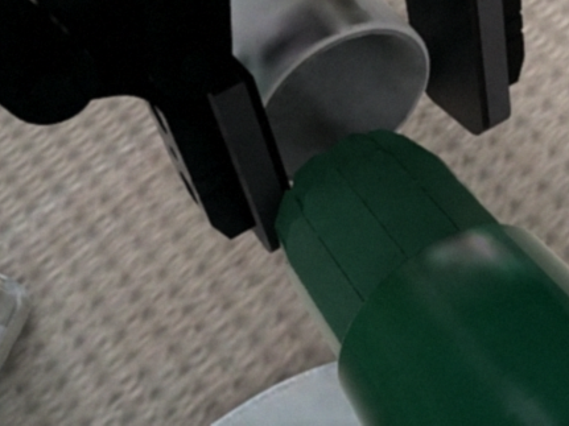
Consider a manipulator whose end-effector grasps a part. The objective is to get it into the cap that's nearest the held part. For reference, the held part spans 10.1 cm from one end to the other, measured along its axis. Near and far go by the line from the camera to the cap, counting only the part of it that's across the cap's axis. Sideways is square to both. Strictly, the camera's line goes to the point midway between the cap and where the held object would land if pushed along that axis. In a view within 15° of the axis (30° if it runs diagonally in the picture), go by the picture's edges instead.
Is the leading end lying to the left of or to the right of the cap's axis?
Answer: Left

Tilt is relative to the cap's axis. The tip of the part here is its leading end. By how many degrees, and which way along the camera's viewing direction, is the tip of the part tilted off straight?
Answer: 11° away from the camera

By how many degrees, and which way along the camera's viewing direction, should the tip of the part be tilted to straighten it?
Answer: 11° toward the camera

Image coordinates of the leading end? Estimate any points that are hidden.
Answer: x=352, y=200

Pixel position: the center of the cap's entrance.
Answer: x=344, y=108

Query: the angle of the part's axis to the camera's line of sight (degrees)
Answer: 47

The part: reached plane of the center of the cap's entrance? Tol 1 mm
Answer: No

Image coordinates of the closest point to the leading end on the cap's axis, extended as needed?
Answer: x=394, y=170

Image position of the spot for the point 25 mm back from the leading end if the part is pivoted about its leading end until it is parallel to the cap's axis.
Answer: x=433, y=308

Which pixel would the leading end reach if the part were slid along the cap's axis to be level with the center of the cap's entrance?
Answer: x=305, y=136

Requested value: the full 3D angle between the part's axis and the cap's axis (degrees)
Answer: 11

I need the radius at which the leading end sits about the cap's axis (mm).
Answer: 9.0
